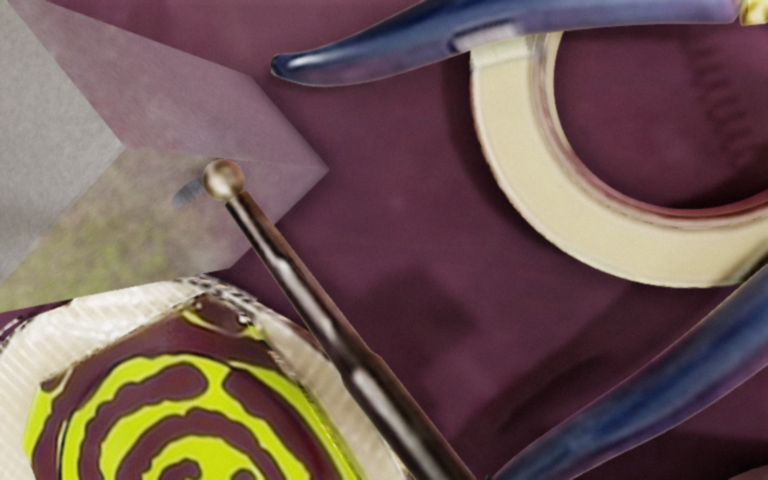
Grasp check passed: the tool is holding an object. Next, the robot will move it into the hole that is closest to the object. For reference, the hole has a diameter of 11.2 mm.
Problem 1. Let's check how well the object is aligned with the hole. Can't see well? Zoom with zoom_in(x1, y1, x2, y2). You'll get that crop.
zoom_in(120, 80, 320, 280)
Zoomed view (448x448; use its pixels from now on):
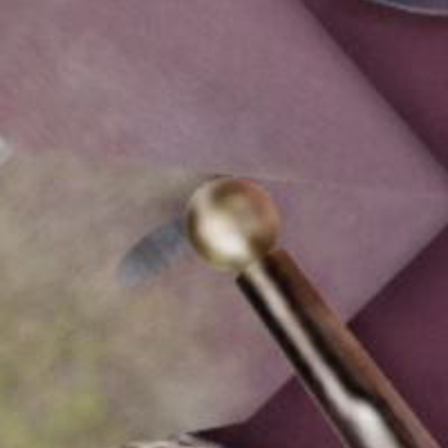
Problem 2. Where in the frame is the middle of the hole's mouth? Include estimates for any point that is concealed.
(159, 250)
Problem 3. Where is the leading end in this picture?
(204, 188)
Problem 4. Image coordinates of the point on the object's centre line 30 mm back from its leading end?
(378, 419)
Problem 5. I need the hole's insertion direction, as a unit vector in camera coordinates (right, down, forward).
[-0.64, -0.75, 0.14]
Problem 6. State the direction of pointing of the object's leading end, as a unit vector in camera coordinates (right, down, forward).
[-0.61, -0.79, 0.10]
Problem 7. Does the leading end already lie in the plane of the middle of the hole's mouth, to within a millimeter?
Yes
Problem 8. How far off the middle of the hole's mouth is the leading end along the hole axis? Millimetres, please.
0.1 mm
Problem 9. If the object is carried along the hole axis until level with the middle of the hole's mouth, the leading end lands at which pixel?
(203, 187)
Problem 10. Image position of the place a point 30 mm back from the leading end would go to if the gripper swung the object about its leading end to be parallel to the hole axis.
(387, 409)
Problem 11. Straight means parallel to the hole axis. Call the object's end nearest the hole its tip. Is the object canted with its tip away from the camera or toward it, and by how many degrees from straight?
Tip toward the camera, 2.6°
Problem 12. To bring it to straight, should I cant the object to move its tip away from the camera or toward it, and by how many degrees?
Tip away from the camera, 2.6°
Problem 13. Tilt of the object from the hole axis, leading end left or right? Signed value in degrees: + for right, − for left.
2.4
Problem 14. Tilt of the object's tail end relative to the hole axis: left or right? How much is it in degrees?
Left, 2.4 degrees
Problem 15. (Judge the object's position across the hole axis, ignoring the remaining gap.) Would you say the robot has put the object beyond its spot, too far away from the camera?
No
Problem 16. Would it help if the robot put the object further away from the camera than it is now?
Yes
